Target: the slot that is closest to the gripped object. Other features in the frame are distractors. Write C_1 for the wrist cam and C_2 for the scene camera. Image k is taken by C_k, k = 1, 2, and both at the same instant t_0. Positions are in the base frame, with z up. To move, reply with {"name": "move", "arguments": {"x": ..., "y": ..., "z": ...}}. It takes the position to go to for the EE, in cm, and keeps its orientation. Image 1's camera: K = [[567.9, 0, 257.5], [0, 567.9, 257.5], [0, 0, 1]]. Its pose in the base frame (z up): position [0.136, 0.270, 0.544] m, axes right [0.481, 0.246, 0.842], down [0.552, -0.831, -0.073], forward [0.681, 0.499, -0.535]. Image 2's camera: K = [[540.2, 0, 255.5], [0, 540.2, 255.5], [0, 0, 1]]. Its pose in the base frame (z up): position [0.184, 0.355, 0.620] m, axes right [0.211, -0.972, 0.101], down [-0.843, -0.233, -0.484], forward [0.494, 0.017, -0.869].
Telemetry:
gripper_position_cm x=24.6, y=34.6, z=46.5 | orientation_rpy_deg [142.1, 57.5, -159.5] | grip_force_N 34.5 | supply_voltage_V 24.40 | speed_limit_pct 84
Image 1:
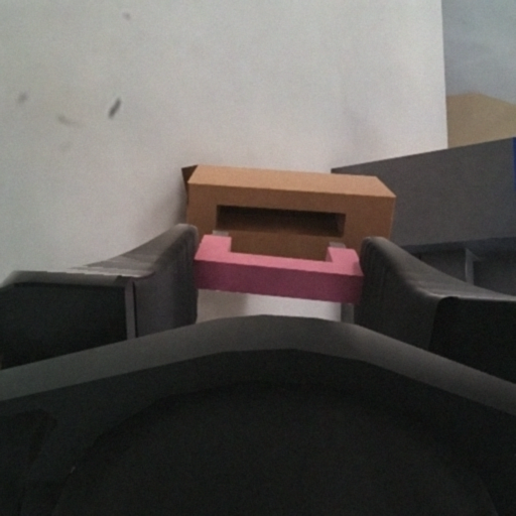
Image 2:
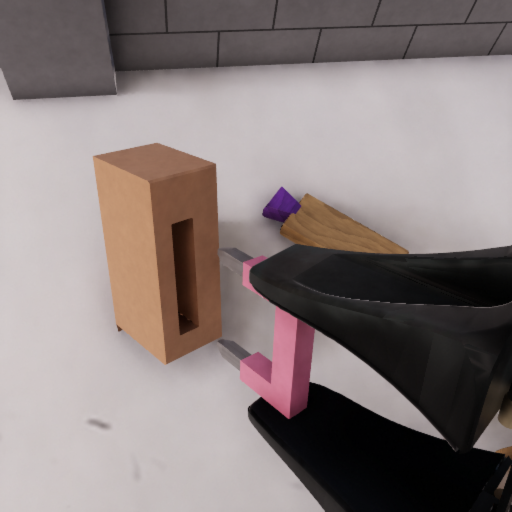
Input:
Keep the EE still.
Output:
{"name": "move", "arguments": {"x": 24.6, "y": 34.6, "z": 46.5}}
